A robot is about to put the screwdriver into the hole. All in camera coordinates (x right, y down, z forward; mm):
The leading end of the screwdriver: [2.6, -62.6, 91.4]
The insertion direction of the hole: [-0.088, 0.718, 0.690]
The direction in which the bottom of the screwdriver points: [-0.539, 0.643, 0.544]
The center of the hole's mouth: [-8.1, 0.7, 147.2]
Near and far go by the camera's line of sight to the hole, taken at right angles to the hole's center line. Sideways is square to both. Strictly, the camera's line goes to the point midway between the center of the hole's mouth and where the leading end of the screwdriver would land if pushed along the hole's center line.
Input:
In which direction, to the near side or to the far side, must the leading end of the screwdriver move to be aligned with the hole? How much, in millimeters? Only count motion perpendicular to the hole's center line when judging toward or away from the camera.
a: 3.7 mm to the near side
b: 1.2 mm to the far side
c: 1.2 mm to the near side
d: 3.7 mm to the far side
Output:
a
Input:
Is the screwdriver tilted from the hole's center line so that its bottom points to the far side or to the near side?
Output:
Near side
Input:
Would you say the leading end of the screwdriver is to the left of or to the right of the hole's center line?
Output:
Right
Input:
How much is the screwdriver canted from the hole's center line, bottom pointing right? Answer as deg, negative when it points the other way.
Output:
-27.5
